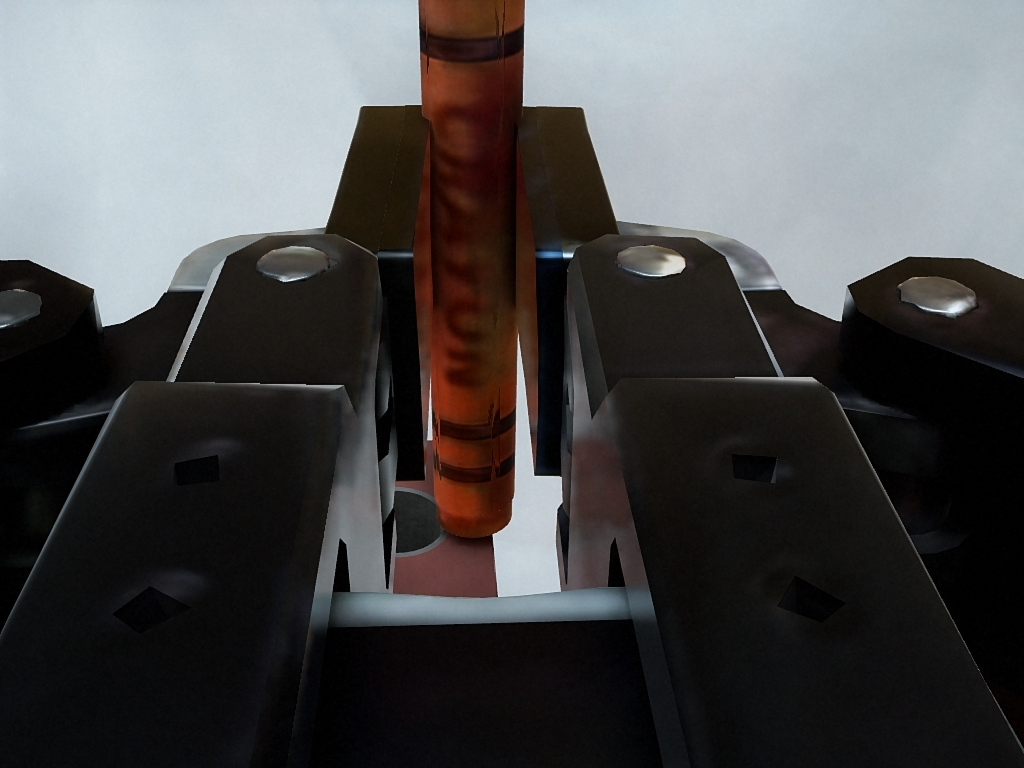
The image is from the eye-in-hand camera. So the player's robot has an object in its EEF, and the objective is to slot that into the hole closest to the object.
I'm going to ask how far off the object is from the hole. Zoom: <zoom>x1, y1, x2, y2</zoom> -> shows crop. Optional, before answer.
<zoom>240, 220, 680, 660</zoom>
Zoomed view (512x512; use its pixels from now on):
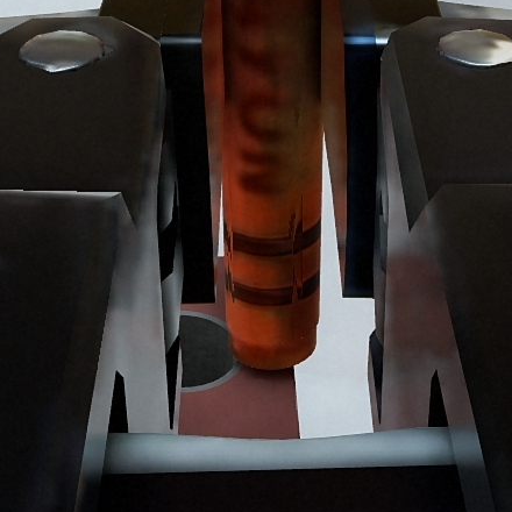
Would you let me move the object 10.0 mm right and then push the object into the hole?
No. That move goes the wrong way. Tilt the object's tail end 4° right and 7° towards the camera, pivoting on its leading end. Move the object 10.0 mm left. Then slide it straight in.
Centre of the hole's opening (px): [181, 350]
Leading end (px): [272, 348]
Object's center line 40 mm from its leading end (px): [269, 24]
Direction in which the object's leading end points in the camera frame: [-0.01, 0.81, 0.58]
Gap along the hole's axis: 1.0 mm
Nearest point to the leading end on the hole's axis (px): [181, 344]
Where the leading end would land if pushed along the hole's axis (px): [272, 354]
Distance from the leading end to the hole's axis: 10.0 mm
